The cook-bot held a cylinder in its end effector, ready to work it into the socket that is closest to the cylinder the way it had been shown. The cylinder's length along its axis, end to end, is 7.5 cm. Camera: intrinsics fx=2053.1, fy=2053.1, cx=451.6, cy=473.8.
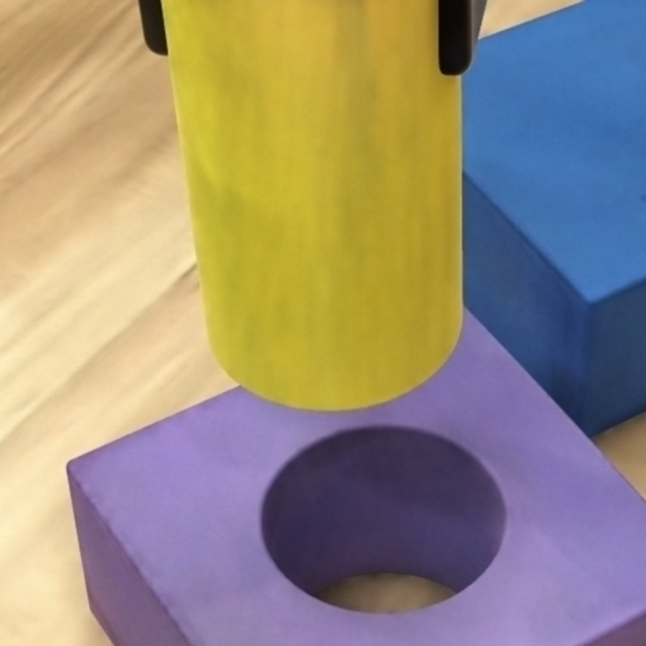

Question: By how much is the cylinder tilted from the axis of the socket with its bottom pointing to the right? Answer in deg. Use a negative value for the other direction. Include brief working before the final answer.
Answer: Bottom at (334, 320)
50 mm back along its center line: (315, 48)
If it were straight, that would be at (327, 47)
The difference has a component of 11.8 px to the left
At about 7.62 px/mm, that's 11.8 / 7.62 = 1.5 mm
Its back end leans asin(1.5 / 50) = 2° that way, so its bottom points to the right
Answer: 2

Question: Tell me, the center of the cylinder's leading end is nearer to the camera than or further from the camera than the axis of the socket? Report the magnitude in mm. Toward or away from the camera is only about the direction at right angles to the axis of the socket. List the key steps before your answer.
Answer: Bottom at (334, 320), socket at (383, 515)
Gap along the axis ≈ 35.0 mm
Pushed straight in, it lands at (338, 475)
Its miss has a component of 40.8 px further from the camera
Scale that way ≈ 4.69 px/mm
Offset = 40.8 / 4.69 = 8.7 mm
Answer: Further, 8.7 mm

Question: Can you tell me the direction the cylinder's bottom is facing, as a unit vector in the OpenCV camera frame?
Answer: [0.01, 0.66, 0.75]

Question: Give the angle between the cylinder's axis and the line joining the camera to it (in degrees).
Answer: 46 deg
